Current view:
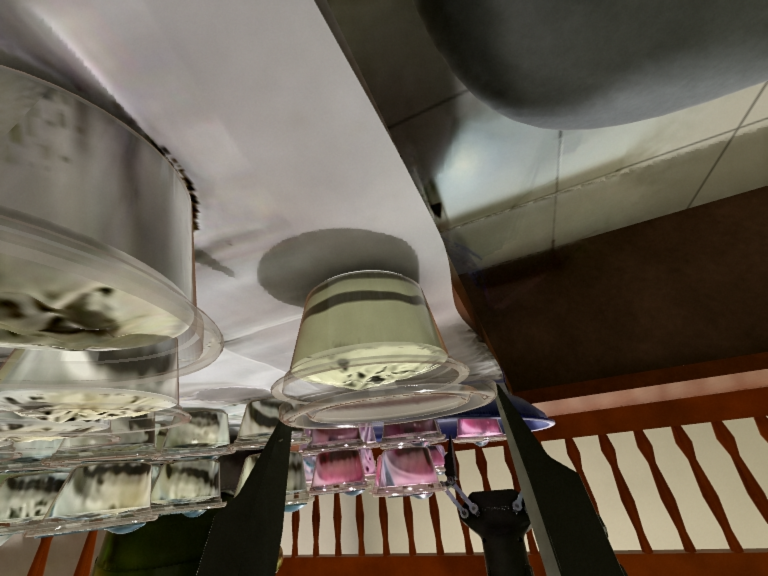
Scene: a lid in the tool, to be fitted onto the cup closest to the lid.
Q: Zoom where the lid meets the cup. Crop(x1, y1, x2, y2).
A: crop(200, 106, 670, 576)
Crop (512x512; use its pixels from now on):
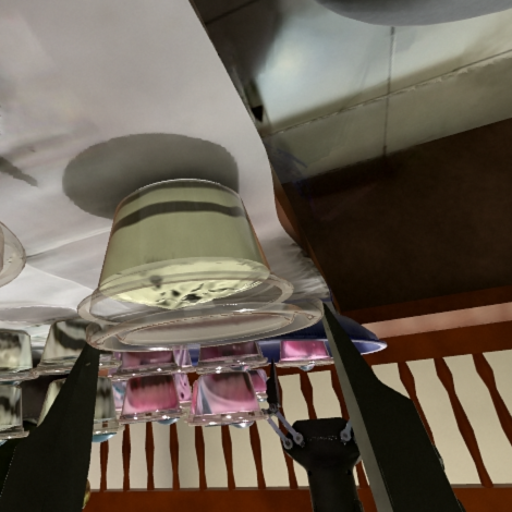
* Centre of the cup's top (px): (188, 307)
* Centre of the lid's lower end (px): (205, 322)
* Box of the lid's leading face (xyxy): [85, 292, 322, 341]
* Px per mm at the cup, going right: 2.7
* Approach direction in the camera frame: [-0.10, -0.88, 0.47]
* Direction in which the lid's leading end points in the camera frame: [-0.10, -0.87, 0.48]
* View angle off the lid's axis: 81°
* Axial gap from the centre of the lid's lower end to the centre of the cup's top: 6.9 mm
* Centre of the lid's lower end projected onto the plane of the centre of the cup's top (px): (203, 302)
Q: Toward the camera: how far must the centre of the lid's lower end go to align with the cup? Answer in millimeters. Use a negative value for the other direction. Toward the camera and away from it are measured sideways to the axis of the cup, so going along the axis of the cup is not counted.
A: -5.8
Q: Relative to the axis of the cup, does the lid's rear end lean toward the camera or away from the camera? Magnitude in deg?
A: 1° toward
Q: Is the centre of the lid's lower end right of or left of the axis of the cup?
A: Right
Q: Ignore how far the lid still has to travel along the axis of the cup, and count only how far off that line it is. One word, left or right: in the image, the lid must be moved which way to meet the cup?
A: left
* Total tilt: 1°
